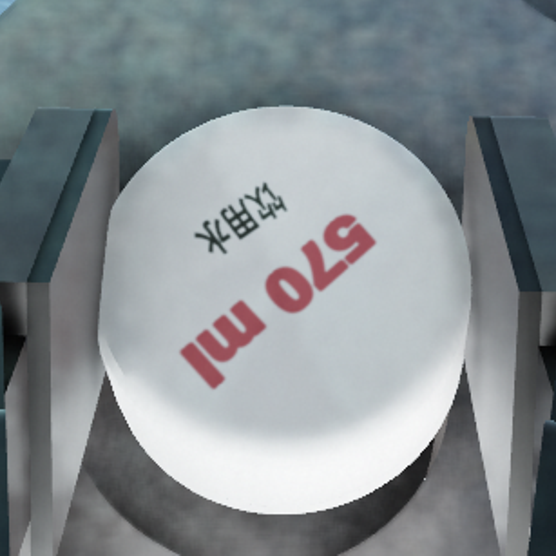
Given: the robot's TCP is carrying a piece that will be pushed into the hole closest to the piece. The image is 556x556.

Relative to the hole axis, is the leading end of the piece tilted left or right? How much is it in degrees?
7 deg right
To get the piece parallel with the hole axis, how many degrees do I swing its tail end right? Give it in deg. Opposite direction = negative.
7
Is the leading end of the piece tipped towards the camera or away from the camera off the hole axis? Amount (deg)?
1 deg away
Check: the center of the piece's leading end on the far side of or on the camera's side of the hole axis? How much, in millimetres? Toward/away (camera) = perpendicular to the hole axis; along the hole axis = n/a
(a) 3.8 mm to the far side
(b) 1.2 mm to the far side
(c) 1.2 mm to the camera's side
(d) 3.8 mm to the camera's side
b
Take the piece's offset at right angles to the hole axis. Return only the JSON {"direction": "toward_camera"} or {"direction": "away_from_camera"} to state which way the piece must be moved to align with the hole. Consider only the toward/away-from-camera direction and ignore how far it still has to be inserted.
{"direction": "toward_camera"}
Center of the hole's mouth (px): (258, 370)
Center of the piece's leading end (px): (287, 341)
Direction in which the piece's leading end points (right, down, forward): [0.03, 0.58, 0.81]
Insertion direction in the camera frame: [-0.09, 0.58, 0.81]
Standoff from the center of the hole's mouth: 5.7 mm
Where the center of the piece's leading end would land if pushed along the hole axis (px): (282, 362)
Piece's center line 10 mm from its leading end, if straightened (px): (295, 300)
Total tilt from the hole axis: 7 deg
